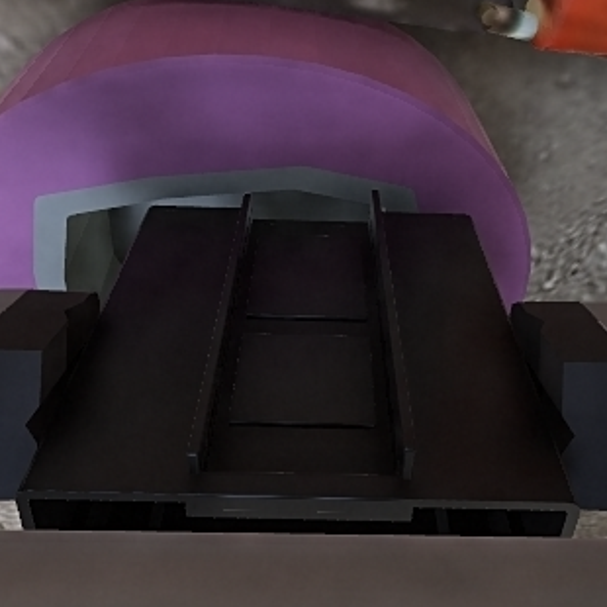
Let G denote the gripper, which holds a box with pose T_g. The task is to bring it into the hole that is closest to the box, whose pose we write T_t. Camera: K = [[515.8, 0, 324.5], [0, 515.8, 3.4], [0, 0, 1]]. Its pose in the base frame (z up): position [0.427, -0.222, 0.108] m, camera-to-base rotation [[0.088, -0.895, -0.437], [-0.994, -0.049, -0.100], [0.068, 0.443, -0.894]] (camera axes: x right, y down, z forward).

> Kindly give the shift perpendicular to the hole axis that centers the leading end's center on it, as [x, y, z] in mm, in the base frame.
[-6.1, 15.7, 0.0]

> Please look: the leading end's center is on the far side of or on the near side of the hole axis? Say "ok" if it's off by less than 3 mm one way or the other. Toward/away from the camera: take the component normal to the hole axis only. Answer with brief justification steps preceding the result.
Leading end at (306, 330), hole at (236, 311)
Gap along the axis ≈ 8.3 mm
Pushed straight in, it lands at (305, 293)
Its miss has a component of 15.9 px to the near side
Scale that way ≈ 2.78 px/mm
Offset = 15.9 / 2.78 = 5.7 mm
So: near side

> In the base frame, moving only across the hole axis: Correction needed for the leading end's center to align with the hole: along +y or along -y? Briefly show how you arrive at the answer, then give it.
Move right ≈ -15.9 mm, along [0.02, -1.00, 0.00]
Move to the far side ≈ 5.7 mm, along [-1.00, -0.02, 0.00]
y: -15.9 × -1.0 + 5.7 × -0.02 = 15.8 mm
So: +y

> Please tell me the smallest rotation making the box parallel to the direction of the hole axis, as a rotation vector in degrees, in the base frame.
[5, -7, 0]

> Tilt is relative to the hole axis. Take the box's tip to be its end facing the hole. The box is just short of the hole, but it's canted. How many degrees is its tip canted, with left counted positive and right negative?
-4°

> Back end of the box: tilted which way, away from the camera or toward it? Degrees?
Toward the camera, 7°

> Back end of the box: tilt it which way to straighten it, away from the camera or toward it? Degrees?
Away from the camera, 7°

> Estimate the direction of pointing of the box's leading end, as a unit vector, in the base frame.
[-0.12, -0.08, -0.99]

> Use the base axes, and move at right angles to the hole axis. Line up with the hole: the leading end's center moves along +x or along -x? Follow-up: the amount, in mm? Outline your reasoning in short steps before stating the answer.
Move right ≈ -15.9 mm, along [0.02, -1.00, 0.00]
Move to the far side ≈ 5.7 mm, along [-1.00, -0.02, 0.00]
x: -15.9 × 0.02 + 5.7 × -1.0 = -6.0 mm
So: -x, 6.0 mm
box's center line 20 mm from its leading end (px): (303, 433)
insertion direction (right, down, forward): [-0.07, -0.44, 0.89]
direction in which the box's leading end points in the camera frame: [0.00, -0.33, 0.94]
